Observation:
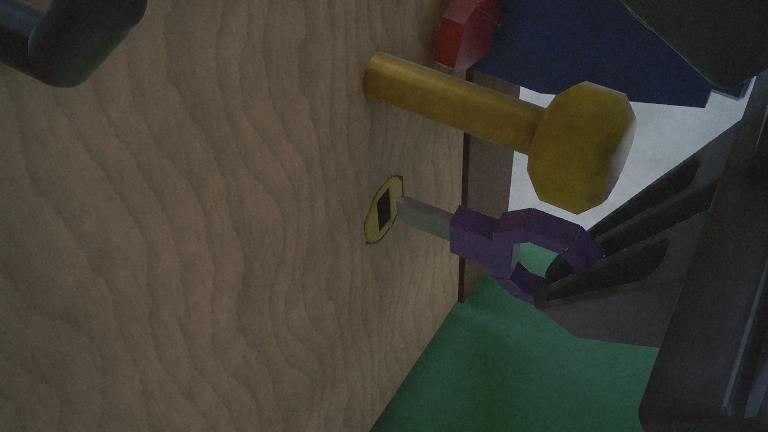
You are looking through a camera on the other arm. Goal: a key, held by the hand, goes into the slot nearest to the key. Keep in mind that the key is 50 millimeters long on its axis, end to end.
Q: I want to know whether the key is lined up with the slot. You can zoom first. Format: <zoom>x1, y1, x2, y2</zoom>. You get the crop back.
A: <zoom>350, 90, 550, 290</zoom>
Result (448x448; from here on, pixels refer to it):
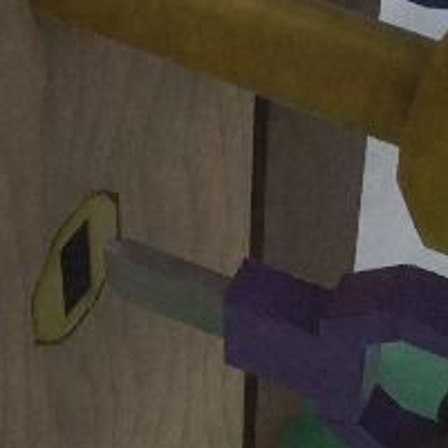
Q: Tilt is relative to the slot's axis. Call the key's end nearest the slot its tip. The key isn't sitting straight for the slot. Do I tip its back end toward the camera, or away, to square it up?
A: Toward
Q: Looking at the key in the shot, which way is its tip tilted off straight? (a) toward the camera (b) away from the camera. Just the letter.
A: a
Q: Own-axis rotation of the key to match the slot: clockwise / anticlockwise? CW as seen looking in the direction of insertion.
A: clockwise
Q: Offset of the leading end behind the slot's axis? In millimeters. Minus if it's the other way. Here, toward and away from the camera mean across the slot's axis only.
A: -8.1
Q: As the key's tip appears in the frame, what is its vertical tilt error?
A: Tip tilted down
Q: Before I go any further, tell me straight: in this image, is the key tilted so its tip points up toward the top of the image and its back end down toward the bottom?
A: No
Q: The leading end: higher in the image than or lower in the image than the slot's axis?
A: higher
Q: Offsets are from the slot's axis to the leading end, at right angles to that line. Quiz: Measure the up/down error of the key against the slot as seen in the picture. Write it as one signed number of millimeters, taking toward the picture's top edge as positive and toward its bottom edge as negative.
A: +2.1 mm
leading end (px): (105, 261)
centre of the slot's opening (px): (76, 268)
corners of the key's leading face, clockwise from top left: (107, 232), (112, 272), (103, 289), (98, 250)
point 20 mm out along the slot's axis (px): (230, 336)
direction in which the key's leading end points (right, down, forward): [-0.89, -0.35, 0.29]
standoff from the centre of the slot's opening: 6.1 mm
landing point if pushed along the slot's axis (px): (58, 240)
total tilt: 5°
